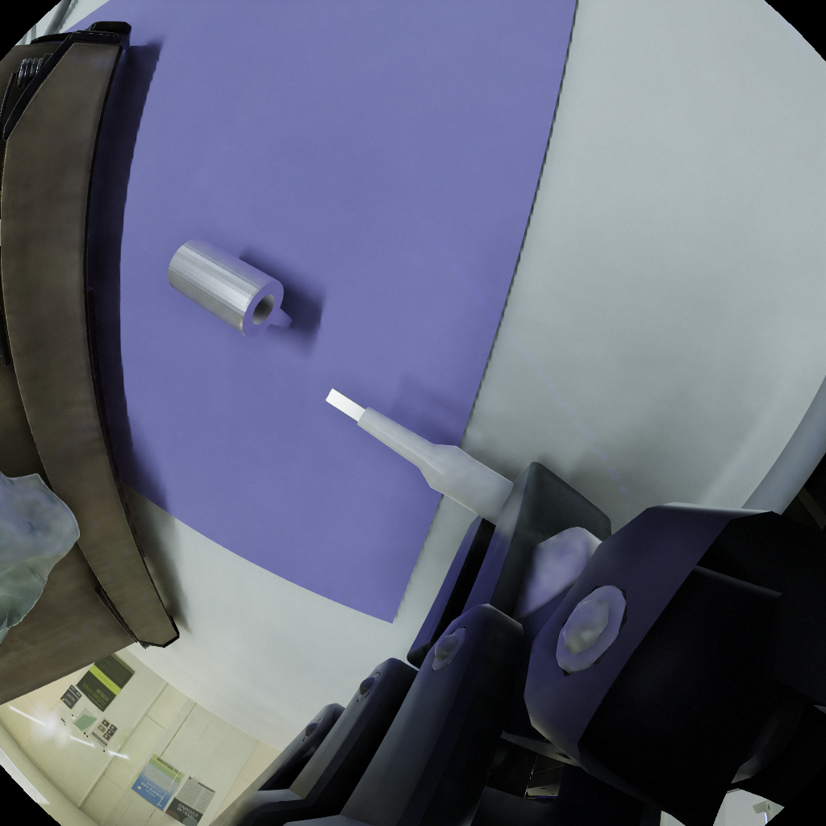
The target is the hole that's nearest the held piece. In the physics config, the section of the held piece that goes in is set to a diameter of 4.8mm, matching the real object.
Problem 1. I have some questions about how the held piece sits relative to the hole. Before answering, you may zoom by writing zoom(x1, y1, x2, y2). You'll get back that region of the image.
zoom(150, 200, 550, 600)
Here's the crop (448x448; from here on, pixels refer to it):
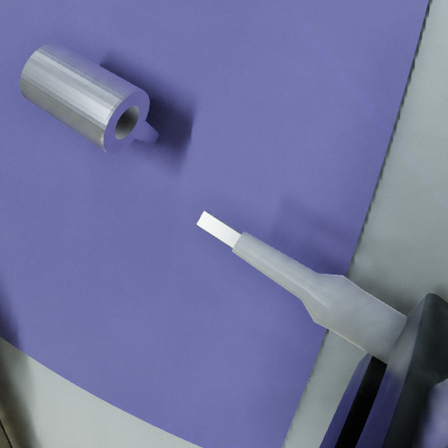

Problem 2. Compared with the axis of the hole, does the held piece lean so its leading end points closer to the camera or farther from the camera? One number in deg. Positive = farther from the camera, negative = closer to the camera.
1

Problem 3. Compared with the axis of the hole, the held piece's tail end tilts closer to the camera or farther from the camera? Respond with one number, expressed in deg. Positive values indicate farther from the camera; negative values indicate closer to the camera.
-1

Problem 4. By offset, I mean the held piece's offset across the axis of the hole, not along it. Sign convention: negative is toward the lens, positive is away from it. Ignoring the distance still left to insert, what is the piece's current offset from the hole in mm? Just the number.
-6.7

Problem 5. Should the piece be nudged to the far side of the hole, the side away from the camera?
Yes
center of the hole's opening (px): x=127, y=122
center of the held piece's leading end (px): x=200, y=216
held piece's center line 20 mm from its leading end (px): x=299, y=280
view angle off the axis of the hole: 62 degrees
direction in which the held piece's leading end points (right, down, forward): [-0.84, -0.53, 0.02]
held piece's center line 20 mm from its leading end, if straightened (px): x=300, y=279
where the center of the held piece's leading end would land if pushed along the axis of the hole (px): x=93, y=146
